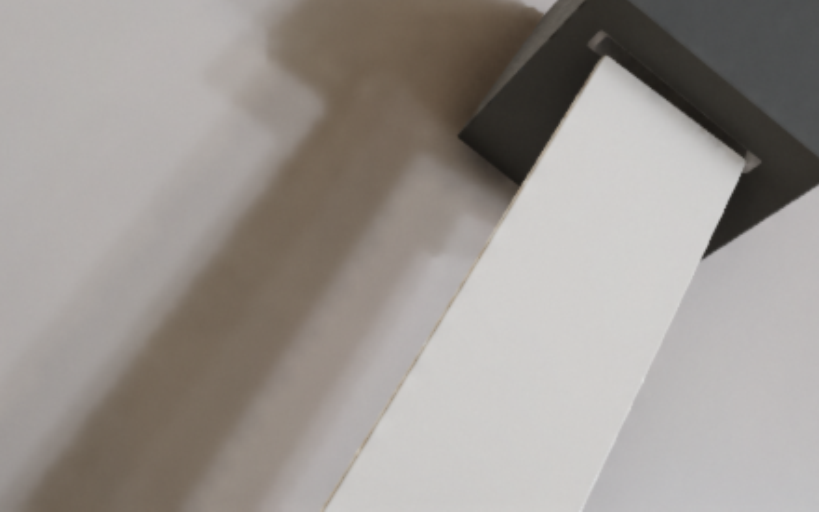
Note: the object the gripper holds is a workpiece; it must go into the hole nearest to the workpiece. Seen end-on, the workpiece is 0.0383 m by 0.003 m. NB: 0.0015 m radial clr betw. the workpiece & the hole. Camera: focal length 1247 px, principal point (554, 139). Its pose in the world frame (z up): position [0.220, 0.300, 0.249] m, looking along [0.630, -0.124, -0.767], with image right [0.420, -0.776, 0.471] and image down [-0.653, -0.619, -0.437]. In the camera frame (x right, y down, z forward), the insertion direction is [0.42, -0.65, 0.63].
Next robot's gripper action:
It's lined up and straight, so guide it straight in.
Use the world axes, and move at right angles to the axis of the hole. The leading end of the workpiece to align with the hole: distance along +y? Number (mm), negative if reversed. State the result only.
0.8
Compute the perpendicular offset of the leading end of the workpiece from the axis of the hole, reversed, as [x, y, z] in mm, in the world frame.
[0.0, 0.8, 0.5]
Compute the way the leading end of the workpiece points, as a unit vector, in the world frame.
[1.00, 0.02, 0.03]
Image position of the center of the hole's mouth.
(674, 103)
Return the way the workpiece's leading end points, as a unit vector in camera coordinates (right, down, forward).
[0.42, -0.68, 0.61]
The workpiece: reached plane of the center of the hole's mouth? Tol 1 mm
Yes
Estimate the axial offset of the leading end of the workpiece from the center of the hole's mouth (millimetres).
0.9 mm
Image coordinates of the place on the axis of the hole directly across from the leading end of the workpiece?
(672, 106)
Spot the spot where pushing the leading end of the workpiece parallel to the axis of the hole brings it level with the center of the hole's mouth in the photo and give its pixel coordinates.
(676, 106)
